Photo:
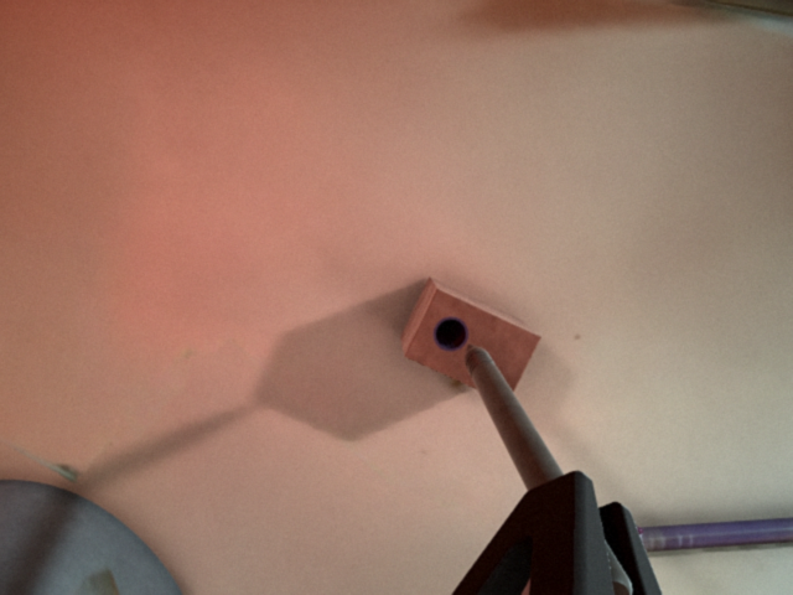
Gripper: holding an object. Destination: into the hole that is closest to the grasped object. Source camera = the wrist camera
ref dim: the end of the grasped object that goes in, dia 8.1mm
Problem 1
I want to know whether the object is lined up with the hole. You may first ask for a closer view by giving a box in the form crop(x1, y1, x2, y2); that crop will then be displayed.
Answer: crop(390, 280, 520, 410)
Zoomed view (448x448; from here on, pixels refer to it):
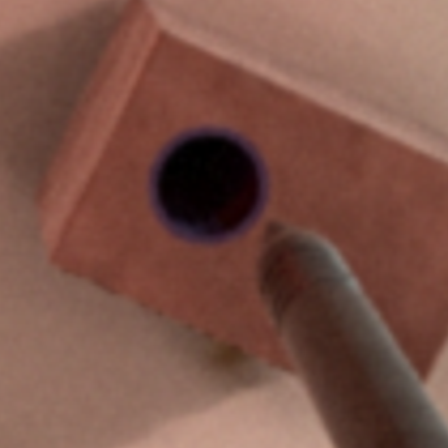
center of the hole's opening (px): [208, 185]
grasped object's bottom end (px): [269, 223]
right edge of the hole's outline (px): [260, 185]
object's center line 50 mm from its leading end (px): [371, 404]
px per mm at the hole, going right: 10.0
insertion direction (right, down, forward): [-0.04, -0.15, 0.99]
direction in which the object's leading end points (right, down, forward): [-0.06, -0.22, 0.97]
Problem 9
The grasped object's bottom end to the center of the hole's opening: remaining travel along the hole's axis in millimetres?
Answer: Hard to tell from nearly end-on: roughly 0 to 20 mm. A look from the side would settle it.
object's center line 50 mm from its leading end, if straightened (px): [357, 360]
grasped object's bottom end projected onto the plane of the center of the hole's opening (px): [259, 206]
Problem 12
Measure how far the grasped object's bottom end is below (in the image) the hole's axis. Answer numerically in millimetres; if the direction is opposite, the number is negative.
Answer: 2.2
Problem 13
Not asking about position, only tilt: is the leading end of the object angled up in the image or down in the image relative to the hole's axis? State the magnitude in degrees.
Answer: up, 4 degrees
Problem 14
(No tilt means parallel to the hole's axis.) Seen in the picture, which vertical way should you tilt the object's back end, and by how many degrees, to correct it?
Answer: Up, 4°
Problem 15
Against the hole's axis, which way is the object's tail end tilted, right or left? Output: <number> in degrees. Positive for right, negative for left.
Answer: 1
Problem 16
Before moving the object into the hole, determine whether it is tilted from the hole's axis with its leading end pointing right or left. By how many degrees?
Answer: left, 1 degree
